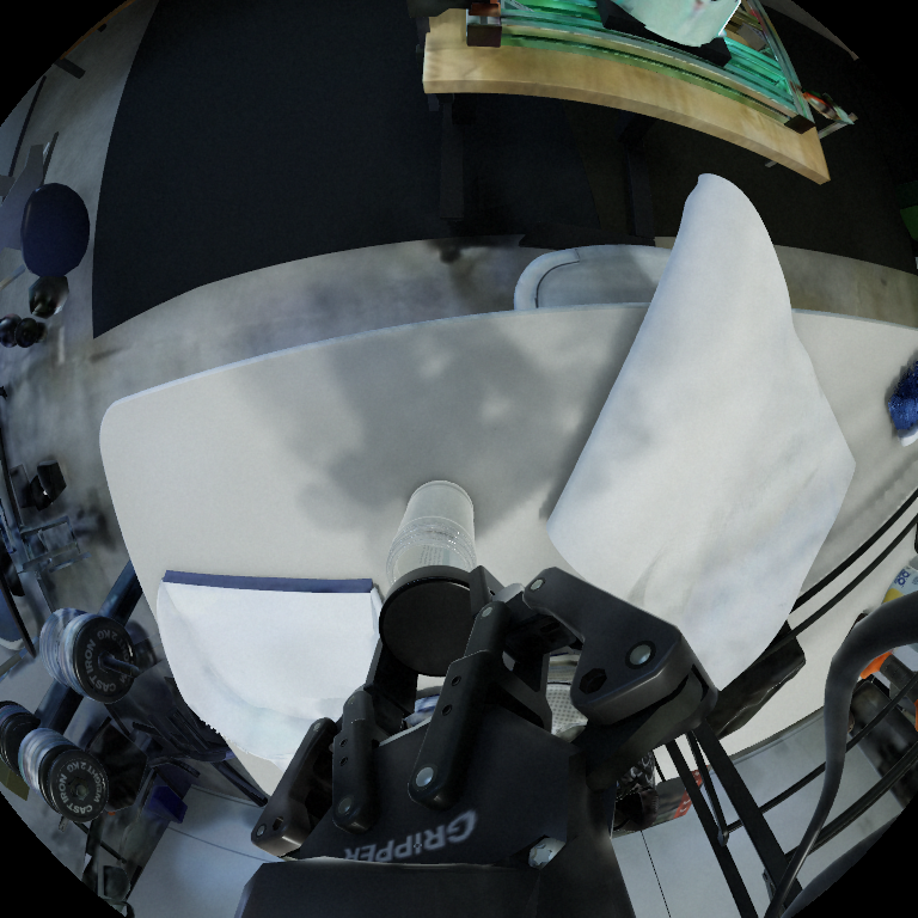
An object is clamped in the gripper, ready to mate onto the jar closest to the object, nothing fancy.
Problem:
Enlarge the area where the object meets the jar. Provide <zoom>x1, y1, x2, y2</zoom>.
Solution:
<zoom>320, 500, 520, 700</zoom>
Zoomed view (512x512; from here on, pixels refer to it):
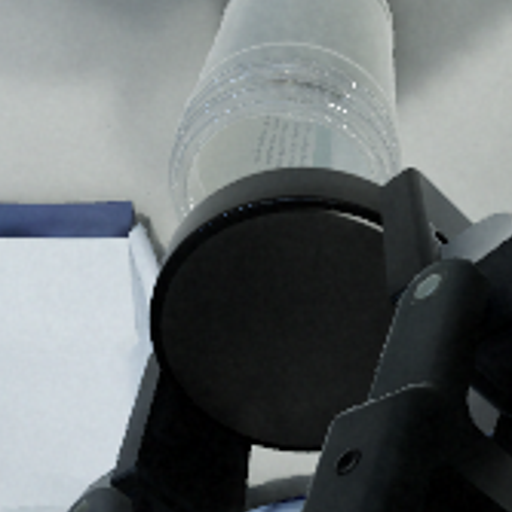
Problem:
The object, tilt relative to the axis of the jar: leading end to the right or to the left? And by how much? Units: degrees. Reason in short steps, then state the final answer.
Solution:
Leading end at [305, 298]
10 mm back along its center line: [303, 327]
If it were straight, that would be at [301, 332]
The difference has a component of 1.1 px to the right
At about 6.23 px/mm, that's 1.1 / 6.23 = 0.2 mm
Its rear end leans asin(0.2 / 10) = 1° that way, so its leading end points to the left
Answer: Left, 1°
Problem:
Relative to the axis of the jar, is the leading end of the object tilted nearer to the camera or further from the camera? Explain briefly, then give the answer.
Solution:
If it were straight, the object would be seen about 35° from end-on
It's seen about 30° from end-on
Its rear end leans 35 - 30 = 5° nearer to the camera, so its leading end points further from the camera
Answer: Further
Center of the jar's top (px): [280, 201]
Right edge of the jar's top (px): [391, 215]
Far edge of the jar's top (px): [269, 291]
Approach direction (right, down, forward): [0.01, -0.21, 0.98]
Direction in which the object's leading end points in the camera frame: [-0.02, -0.11, 0.99]
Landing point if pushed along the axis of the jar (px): [313, 217]
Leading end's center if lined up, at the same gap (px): [267, 280]
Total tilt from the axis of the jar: 6°
